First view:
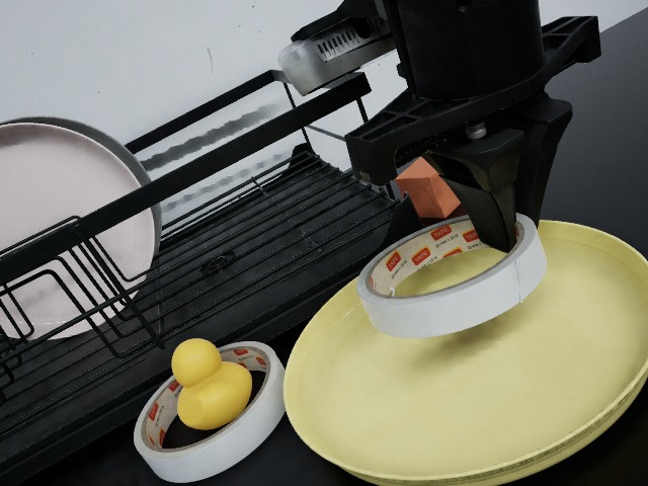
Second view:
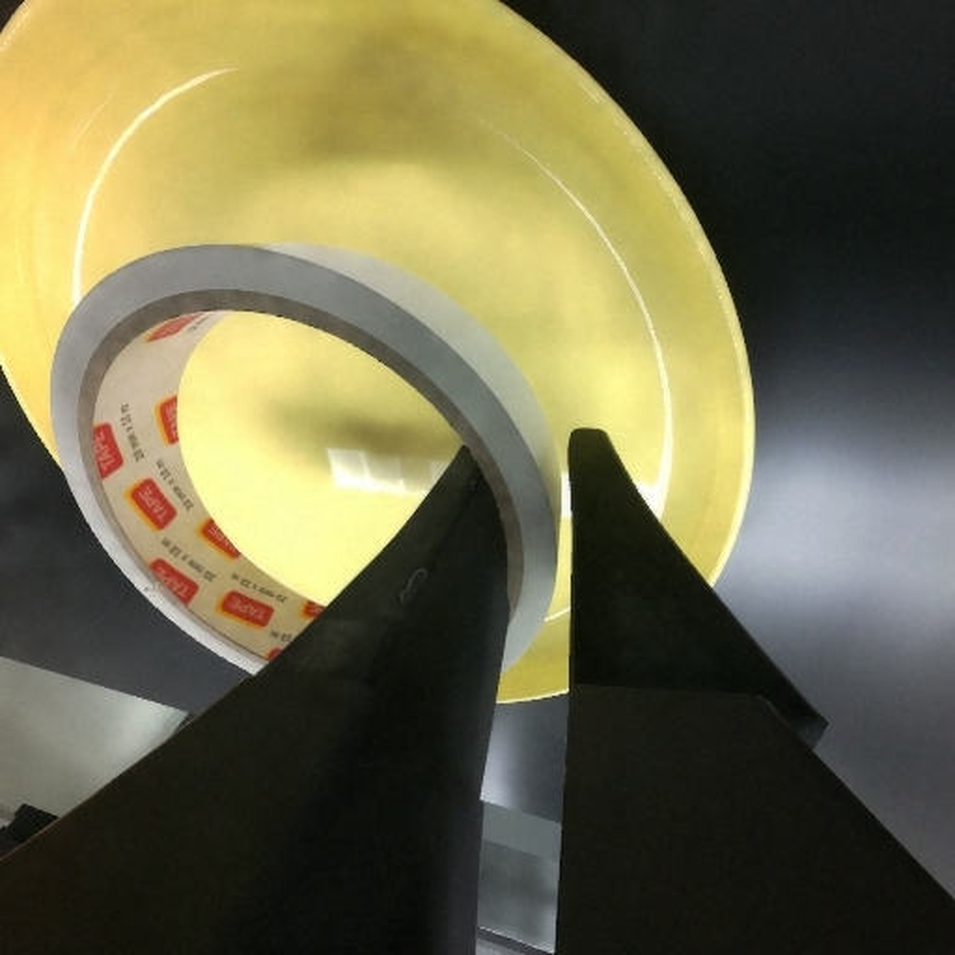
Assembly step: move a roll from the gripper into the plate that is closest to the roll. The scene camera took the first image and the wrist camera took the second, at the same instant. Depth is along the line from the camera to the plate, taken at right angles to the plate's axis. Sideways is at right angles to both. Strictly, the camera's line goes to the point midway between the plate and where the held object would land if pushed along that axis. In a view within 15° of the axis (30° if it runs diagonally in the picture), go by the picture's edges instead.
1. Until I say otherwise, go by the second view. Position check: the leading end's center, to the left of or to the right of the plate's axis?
Right

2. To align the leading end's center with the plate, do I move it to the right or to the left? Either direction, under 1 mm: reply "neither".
Left
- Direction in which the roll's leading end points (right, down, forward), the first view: [0.40, 0.87, 0.29]
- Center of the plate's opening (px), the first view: (451, 320)
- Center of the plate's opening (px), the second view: (328, 492)
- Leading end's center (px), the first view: (454, 285)

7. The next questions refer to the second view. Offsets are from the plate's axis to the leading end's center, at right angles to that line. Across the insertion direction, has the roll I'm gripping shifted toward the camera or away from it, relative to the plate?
It has shifted toward the camera.

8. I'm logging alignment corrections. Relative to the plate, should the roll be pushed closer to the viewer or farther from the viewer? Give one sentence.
It should be pushed farther from the viewer.
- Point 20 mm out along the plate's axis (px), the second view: (279, 547)
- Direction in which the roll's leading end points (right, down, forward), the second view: [0.21, -0.48, 0.85]
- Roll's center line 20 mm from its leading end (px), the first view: (441, 251)
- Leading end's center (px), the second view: (342, 492)
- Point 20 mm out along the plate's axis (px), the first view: (438, 288)

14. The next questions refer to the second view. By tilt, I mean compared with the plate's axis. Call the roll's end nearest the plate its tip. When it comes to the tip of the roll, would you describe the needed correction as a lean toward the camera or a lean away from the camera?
Toward
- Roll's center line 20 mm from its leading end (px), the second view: (288, 551)
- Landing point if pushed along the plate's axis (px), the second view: (364, 466)
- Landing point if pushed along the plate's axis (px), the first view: (461, 301)
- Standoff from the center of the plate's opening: 10.3 mm
